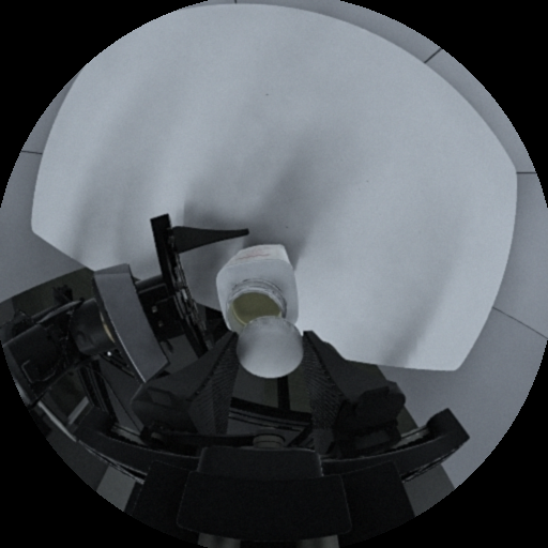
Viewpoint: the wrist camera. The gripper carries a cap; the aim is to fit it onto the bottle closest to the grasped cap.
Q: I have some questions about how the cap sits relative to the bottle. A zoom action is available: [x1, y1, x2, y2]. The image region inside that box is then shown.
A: [210, 280, 350, 420]
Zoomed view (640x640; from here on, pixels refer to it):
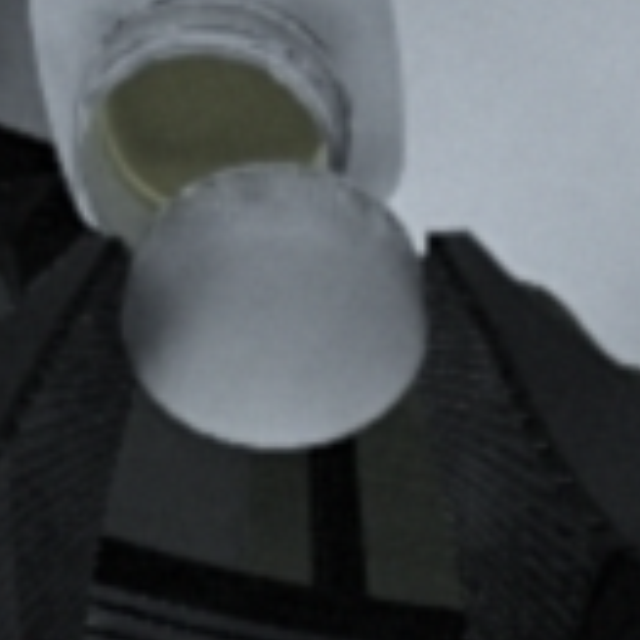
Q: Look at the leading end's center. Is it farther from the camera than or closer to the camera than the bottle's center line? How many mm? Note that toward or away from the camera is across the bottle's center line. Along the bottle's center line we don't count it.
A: 16.2 mm farther
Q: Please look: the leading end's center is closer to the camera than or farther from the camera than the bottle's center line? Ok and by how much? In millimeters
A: 16.2 mm farther
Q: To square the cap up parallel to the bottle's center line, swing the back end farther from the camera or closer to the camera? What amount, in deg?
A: 1° farther
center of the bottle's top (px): (203, 171)
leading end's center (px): (276, 292)
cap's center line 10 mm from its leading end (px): (275, 336)
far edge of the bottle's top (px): (196, 283)
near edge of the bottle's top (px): (214, 43)
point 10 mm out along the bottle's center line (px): (196, 210)
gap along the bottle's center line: 2.6 mm
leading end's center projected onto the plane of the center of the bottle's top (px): (276, 281)
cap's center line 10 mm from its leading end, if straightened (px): (275, 337)
